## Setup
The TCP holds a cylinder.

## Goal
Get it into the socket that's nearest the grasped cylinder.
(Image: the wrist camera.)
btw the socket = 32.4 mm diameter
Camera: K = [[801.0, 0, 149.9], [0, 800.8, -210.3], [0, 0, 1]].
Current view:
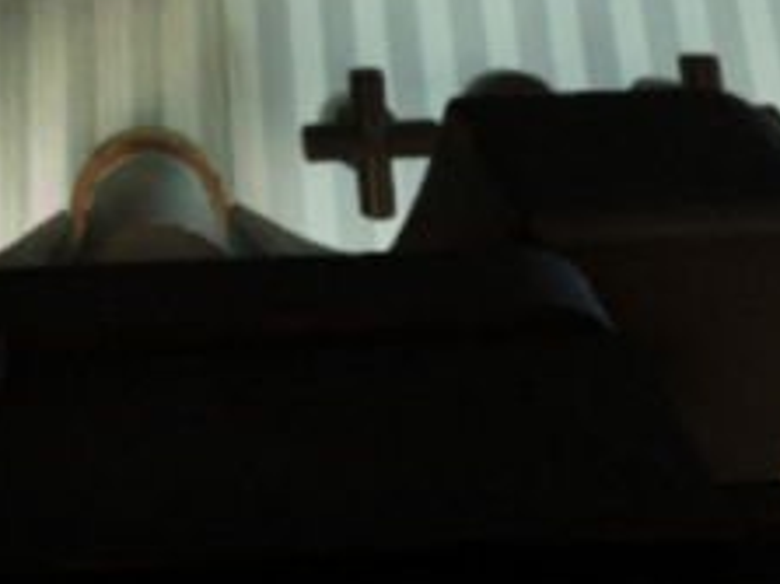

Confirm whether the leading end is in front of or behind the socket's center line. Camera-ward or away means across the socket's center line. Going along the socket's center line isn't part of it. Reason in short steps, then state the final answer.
Leading end at [148, 219], socket at [148, 223]
Gap along the axis ≈ 5.2 mm
Pushed straight in, it lands at [148, 212]
Its miss has a component of 10.9 px toward the viewer
Scale that way ≈ 4.37 px/mm
Offset = 10.9 / 4.37 = 2.5 mm
=> in front
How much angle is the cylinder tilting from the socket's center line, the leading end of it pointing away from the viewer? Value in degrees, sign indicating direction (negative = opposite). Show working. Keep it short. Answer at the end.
Leading end at [148, 219]
30 mm back along its center line: [150, 246]
If it were straight, that would be at [149, 264]
The difference has a component of 18.0 px toward the viewer
At about 5.31 px/mm, that's 18.0 / 5.31 = 3.4 mm
Its tail end leans asin(3.4 / 30) = 7° that way, so its leading end points away from the viewer
=> 7
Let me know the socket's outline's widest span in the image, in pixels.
143 px
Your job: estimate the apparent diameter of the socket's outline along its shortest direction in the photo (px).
130 px
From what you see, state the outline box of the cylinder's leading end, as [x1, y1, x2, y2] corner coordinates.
[89, 154, 208, 287]
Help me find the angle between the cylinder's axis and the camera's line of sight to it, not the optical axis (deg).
10°
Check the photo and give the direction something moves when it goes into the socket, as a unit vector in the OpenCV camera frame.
[-0.01, 0.21, 0.98]
